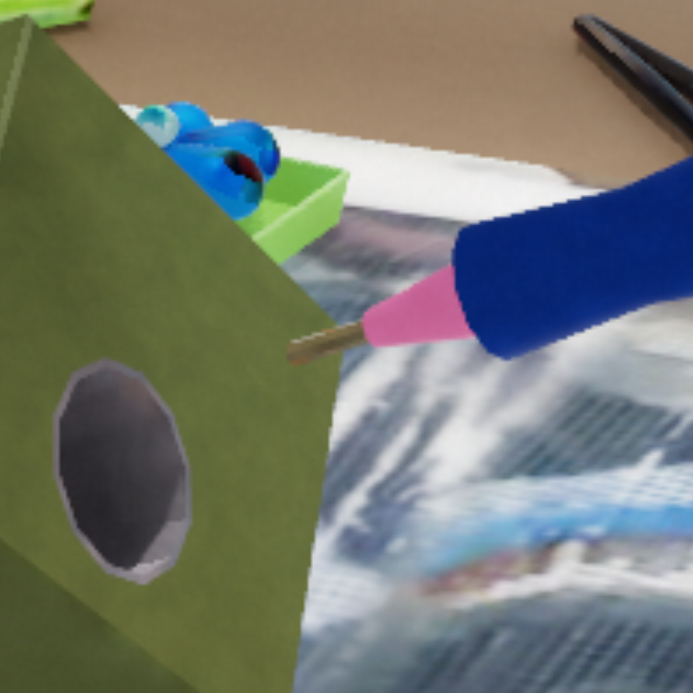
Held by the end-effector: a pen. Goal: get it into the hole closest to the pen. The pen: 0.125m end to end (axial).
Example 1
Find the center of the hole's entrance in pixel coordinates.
(124, 470)
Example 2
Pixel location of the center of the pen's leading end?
(292, 354)
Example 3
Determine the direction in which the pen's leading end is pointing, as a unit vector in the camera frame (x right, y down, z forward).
[-0.83, 0.27, 0.49]
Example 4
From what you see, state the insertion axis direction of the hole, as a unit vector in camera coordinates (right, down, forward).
[-0.85, 0.22, 0.47]
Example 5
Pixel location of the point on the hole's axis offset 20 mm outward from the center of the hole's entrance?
(331, 420)
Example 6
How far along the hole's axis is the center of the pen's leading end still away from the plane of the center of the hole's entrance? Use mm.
13 mm
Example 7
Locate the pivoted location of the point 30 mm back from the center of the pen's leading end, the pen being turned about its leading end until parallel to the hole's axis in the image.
(622, 269)
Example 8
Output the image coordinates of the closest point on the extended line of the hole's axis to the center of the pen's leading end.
(261, 437)
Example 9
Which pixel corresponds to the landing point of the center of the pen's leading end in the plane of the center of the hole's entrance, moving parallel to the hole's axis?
(159, 388)
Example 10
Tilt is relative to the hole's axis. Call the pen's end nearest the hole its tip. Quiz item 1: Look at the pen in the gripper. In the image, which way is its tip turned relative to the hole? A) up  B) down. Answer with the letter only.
B
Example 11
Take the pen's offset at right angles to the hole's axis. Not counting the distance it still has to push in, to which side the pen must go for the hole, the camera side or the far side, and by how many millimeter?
To the camera side, 8 mm.
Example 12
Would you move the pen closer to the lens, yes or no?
Yes
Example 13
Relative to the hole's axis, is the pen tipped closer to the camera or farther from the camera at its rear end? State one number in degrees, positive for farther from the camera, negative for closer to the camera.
-1
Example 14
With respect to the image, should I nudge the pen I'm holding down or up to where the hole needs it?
down
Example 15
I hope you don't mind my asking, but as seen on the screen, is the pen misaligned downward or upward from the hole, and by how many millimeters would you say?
Upward, 6 mm
